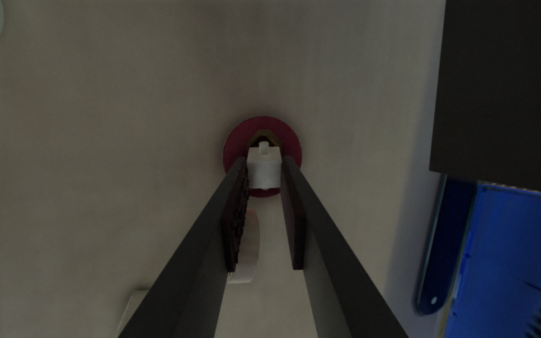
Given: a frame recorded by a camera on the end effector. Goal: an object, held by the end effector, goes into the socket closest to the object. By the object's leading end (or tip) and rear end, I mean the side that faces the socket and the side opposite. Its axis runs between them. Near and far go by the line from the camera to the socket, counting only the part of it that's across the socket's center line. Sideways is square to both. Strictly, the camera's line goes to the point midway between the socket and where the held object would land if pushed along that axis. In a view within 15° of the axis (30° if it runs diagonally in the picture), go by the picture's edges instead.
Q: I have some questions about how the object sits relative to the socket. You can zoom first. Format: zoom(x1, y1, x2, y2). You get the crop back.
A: zoom(220, 120, 320, 220)
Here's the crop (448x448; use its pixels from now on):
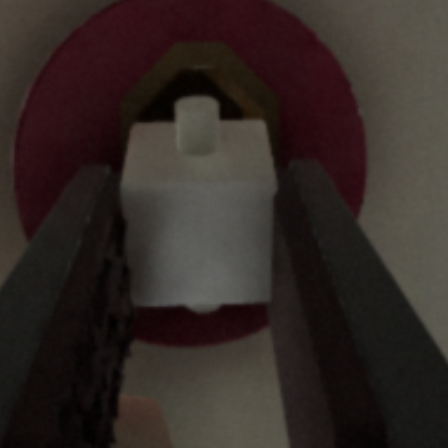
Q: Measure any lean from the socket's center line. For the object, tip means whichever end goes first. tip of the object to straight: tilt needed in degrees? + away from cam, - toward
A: -5°
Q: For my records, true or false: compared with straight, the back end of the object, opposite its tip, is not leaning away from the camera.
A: True
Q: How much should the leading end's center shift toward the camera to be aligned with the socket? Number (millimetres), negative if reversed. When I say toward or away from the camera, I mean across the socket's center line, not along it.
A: -2
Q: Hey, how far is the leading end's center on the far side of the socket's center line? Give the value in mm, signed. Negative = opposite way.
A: -2
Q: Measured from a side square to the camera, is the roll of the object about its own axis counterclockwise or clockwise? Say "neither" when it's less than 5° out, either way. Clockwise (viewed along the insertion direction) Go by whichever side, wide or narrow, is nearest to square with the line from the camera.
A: neither
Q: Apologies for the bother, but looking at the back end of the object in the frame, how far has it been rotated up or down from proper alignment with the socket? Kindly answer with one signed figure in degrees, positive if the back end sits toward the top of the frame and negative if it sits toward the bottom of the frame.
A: -25°
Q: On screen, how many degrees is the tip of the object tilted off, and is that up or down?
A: 25°, up
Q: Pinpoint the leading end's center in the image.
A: (200, 177)
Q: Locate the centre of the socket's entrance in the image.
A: (203, 172)
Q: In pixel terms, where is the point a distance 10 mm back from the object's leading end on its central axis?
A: (200, 215)
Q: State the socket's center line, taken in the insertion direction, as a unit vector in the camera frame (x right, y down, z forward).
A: [-0.29, -0.16, 0.94]
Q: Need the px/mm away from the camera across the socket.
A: 6.8
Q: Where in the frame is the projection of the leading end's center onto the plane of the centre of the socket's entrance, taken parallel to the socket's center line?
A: (188, 172)
